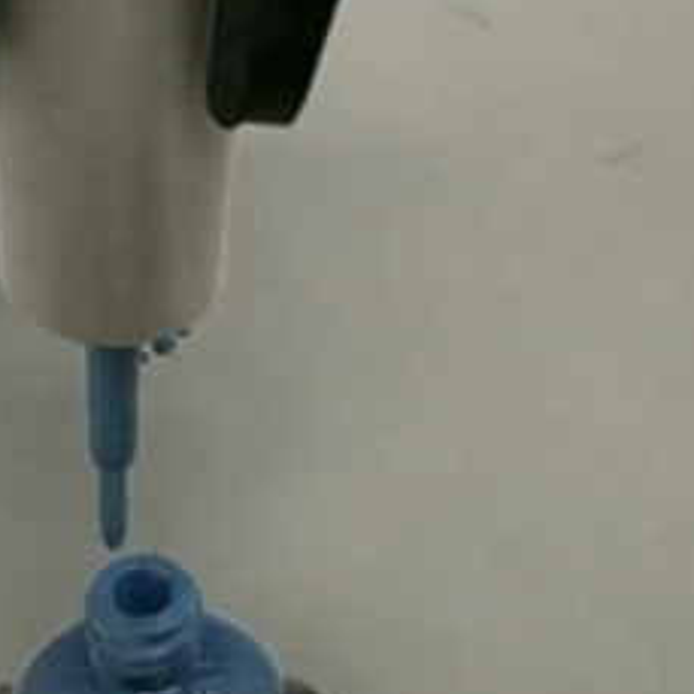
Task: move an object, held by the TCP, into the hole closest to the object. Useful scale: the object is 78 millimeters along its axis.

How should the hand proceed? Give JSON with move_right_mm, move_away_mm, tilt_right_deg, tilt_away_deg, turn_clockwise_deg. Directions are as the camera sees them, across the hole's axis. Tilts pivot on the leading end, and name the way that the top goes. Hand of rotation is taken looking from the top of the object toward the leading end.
{"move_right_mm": 2.7, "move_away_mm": -1.7, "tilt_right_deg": -2, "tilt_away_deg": 3, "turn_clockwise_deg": 0}
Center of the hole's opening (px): [142, 591]
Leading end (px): [113, 545]
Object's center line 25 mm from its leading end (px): [112, 361]
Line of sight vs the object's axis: 37°
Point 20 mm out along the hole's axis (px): [137, 456]
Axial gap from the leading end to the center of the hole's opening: 6 mm
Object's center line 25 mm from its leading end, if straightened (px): [99, 351]
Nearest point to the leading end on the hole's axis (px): [141, 556]
